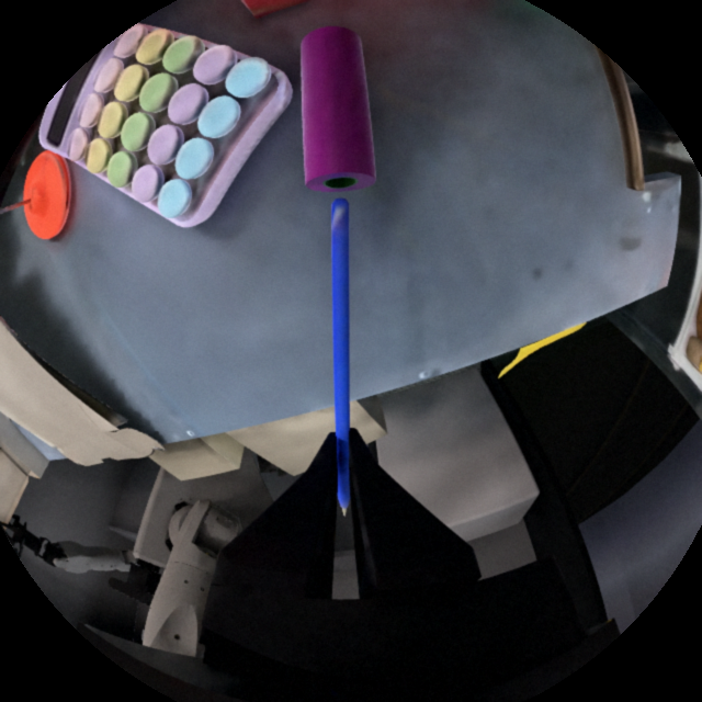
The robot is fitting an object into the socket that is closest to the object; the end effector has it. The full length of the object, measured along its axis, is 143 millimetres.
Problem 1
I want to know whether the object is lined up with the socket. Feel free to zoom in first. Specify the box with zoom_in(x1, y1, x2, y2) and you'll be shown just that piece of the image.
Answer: zoom_in(280, 140, 420, 280)
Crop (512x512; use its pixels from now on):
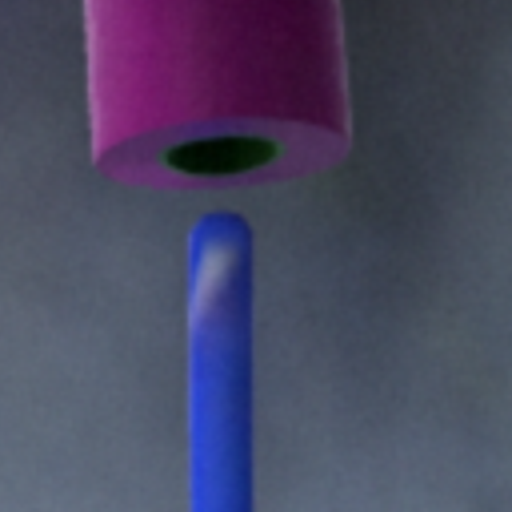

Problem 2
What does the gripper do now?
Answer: Swing the object's back end 4 degrees right, pivoting on its leading end. Move the object 9.8 mm towards the camera. Then push it straight in.

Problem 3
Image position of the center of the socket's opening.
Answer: [223, 157]

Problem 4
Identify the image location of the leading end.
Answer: [221, 214]

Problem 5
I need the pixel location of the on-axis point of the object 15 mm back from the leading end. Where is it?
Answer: [221, 373]

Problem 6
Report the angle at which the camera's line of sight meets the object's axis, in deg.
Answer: 76

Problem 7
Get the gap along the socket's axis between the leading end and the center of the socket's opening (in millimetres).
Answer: 2.6

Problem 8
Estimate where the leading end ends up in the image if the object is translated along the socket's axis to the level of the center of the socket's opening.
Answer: [219, 187]

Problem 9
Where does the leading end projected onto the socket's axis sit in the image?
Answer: [225, 186]
